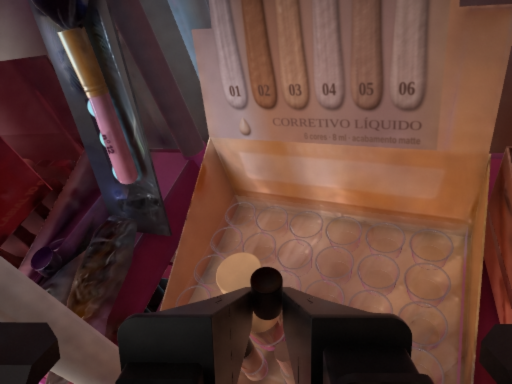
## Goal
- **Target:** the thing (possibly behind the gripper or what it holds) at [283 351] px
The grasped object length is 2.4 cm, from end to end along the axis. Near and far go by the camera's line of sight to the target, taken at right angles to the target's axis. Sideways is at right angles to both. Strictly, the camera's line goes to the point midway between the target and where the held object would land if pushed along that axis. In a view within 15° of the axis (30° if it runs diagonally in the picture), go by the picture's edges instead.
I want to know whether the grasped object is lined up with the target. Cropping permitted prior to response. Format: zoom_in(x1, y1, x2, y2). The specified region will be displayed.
zoom_in(200, 264, 320, 384)
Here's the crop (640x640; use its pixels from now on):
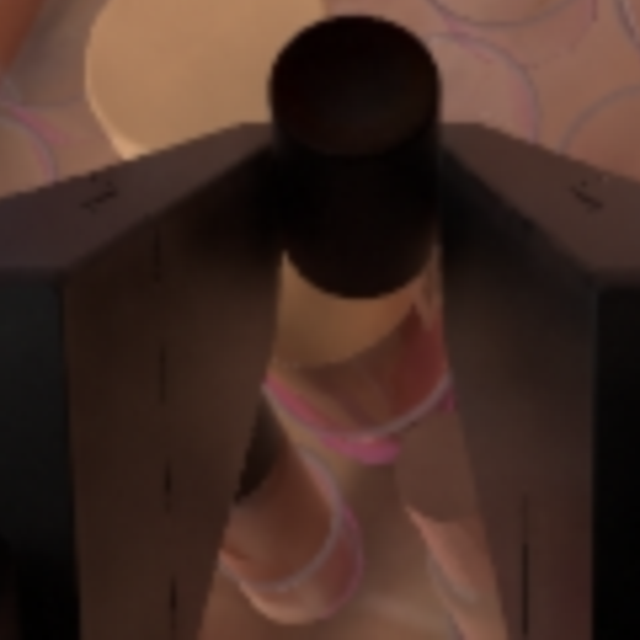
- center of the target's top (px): [447, 466]
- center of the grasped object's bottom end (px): [360, 230]
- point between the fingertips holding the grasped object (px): [370, 162]
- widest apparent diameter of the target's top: 112 px
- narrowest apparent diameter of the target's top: 105 px
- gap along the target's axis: 34.7 mm
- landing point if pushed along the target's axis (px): [436, 387]
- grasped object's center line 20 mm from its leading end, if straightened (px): [306, 119]

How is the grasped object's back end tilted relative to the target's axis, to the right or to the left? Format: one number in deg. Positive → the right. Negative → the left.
12

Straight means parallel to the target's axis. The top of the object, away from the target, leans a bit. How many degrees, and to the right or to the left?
12° to the right

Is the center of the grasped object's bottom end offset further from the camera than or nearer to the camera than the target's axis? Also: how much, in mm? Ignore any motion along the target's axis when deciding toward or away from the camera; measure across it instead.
further, 7.8 mm

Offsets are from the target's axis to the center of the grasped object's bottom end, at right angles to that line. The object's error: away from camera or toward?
Away from the camera.
